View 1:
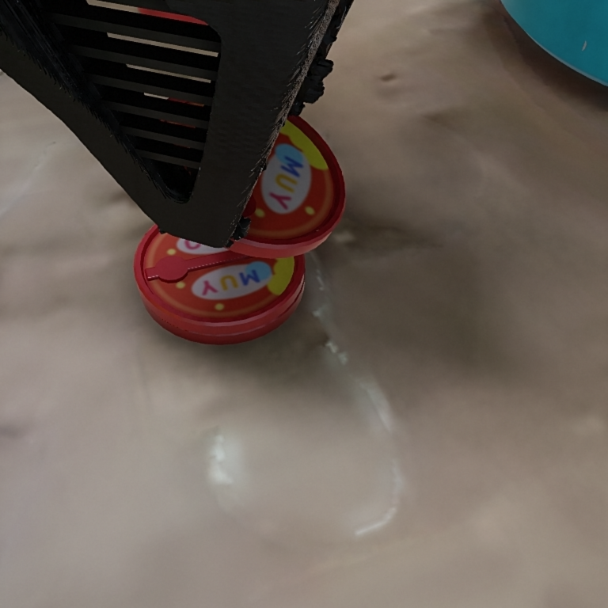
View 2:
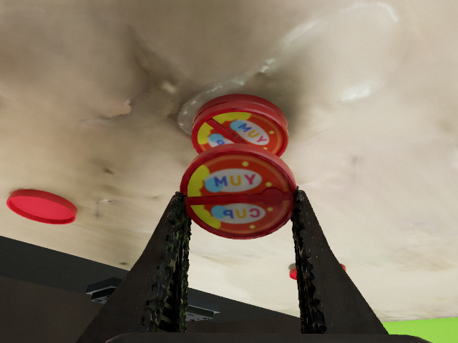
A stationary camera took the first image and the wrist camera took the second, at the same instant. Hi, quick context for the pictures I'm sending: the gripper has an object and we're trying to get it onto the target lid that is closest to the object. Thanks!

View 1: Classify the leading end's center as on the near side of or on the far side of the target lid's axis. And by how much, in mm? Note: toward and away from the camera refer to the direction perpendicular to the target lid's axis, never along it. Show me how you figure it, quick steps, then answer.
View 1: leading end at (248, 172), target lid at (220, 256)
View 2: leading end at (238, 193), target lid at (239, 143)
Let g be the gap along the axis, d the offset away from view 1's camera, and s the offset to the right in view 1
s ≈ 8.1 mm
In view 1 it looks 20.1 mm out along the axis: 0.69 g + 0.72 d - 0.02 s = 20.1
In view 2 it looks 0.6 mm across the axis (right is positive): -0.88 d - 0.48 s = 0.6
Solving: g = 34.7 mm, d = -5.1 mm
=> 5.1 mm to the near side

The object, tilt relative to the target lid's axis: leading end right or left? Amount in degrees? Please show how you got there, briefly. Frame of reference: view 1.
Leading end at (248, 172)
10 mm back along its center line: (262, 143)
If it were straight, that would be at (248, 137)
The difference has a component of 14.7 px right
At about 4.35 px/mm, that's 14.7 / 4.35 = 3.4 mm
Its rear end leans asin(3.4 / 10) = 20° that way, so its leading end points left
=> 20° left

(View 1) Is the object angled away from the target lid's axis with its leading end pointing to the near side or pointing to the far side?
far side
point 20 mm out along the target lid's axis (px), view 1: (217, 205)
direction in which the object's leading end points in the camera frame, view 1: [-0.41, 0.49, 0.77]
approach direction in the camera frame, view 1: [-0.07, 0.63, 0.78]
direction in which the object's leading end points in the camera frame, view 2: [0.09, -0.58, 0.81]
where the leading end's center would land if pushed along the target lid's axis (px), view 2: (241, 131)
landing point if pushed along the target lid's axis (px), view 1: (248, 269)

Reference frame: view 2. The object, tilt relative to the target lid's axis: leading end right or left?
right

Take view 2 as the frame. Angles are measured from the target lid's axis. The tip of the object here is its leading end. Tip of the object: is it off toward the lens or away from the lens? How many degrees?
Away from the lens, 21°

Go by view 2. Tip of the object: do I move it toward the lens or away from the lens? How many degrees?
Toward the lens, 21°
